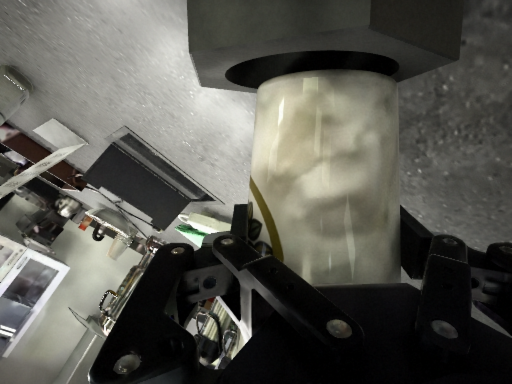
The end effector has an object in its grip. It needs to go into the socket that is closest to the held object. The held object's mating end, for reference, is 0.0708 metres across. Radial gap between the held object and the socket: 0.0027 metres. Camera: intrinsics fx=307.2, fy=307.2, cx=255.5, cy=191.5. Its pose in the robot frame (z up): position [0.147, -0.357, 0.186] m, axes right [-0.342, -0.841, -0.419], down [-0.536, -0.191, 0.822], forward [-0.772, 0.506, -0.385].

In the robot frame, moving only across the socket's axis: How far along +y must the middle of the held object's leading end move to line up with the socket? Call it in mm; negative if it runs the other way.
+3.4
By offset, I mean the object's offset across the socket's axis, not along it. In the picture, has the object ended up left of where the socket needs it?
No
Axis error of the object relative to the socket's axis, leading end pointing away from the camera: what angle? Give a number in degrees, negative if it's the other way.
+1
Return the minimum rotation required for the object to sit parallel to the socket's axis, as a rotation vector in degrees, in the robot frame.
[0, -1, 0]
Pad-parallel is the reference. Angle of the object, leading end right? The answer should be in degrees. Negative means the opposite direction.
0
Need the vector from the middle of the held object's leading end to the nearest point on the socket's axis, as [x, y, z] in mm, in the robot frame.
[8.8, 3.4, 8.0]
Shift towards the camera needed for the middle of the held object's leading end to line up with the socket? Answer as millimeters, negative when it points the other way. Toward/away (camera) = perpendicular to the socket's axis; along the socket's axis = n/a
+9.8
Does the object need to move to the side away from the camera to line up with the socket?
No
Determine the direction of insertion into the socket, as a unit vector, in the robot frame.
[0.64, 0.12, -0.75]
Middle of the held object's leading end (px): (324, 85)
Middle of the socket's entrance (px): (308, 76)
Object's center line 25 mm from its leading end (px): (322, 137)
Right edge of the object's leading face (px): (394, 83)
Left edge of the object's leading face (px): (259, 87)
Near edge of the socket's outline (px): (305, 51)
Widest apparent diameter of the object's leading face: 138 px
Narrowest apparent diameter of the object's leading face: 29 px
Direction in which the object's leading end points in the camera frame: [0.01, -0.99, -0.13]
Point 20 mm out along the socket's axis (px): (307, 120)
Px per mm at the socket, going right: 2.2
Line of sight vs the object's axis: 78 degrees
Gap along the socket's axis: 2.7 mm
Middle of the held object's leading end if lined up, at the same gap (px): (308, 82)
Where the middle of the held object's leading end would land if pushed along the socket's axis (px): (324, 79)
